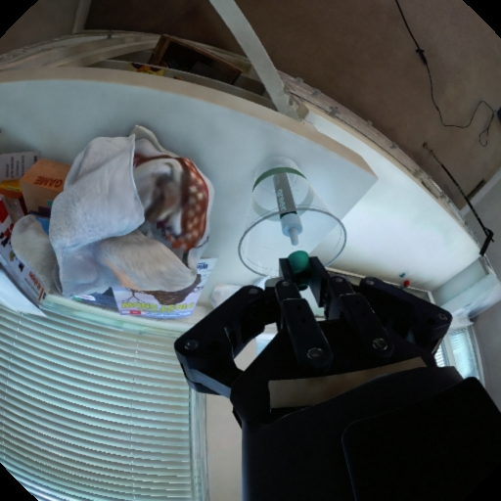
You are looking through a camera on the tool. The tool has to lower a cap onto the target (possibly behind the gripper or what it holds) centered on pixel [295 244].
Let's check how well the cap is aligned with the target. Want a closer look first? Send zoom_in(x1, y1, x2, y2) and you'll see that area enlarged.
zoom_in(240, 200, 340, 300)
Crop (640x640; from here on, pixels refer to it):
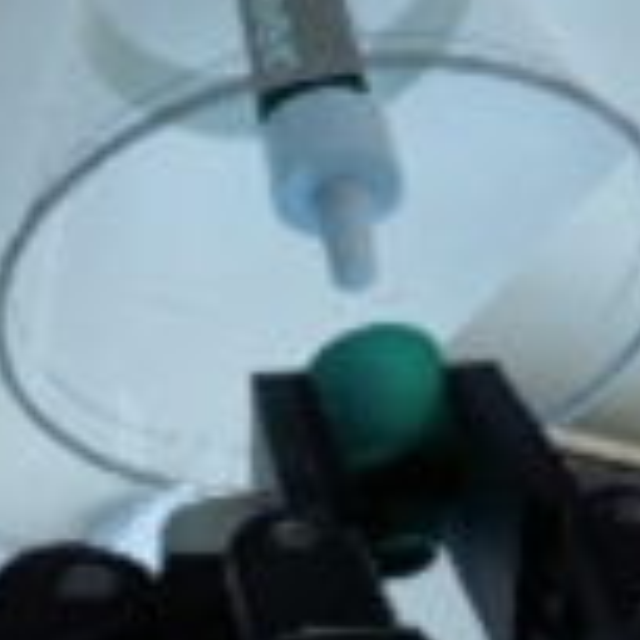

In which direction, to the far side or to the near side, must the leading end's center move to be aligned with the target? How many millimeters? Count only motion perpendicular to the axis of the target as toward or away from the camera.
0 mm

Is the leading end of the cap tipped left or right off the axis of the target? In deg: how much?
Right, 3 degrees

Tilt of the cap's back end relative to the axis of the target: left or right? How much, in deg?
Left, 3 degrees
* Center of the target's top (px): (357,287)
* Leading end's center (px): (371,368)
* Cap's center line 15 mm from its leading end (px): (385,467)
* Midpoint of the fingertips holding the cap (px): (371,441)
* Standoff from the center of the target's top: 13 mm
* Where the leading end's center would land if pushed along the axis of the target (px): (354,285)
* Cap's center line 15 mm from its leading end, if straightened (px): (392,472)
